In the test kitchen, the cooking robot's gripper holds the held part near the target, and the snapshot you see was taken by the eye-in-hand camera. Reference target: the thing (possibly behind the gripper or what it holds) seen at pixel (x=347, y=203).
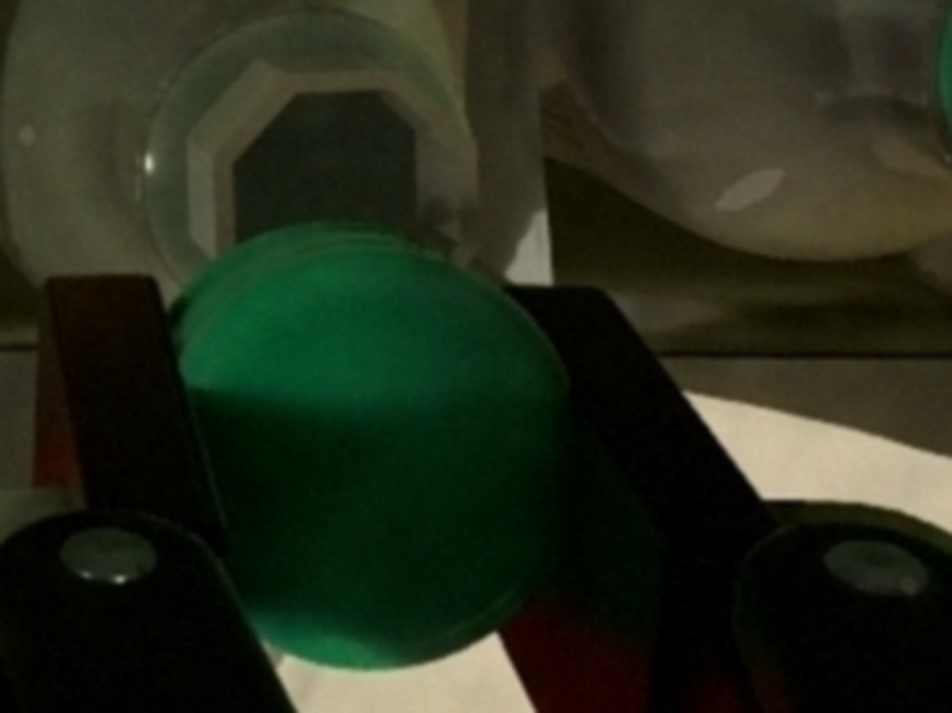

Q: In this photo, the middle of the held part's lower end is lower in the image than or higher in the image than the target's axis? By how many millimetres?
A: lower, 11 mm

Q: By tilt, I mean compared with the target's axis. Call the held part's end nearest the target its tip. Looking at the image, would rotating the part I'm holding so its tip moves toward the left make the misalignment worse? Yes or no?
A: No

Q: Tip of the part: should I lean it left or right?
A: Left.

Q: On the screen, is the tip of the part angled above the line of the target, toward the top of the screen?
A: No

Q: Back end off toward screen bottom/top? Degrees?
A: Toward screen top, 2°

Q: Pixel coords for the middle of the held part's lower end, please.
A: [328, 414]

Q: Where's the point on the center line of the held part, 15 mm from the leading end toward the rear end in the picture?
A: [373, 461]

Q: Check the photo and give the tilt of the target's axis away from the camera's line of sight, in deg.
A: 15 deg

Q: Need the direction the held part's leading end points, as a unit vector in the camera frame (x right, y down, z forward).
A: [-0.01, -0.06, 1.00]

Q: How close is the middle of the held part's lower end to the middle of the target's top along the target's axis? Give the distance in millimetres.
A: Hard to tell when looking along the axis: about 0 to 19 mm. A side view would help.

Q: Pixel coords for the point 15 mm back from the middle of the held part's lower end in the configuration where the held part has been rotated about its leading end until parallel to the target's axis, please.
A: [380, 472]

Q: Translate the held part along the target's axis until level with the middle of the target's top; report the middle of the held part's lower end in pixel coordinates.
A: [280, 361]

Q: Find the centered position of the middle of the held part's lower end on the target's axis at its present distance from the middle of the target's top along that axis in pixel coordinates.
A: [402, 241]
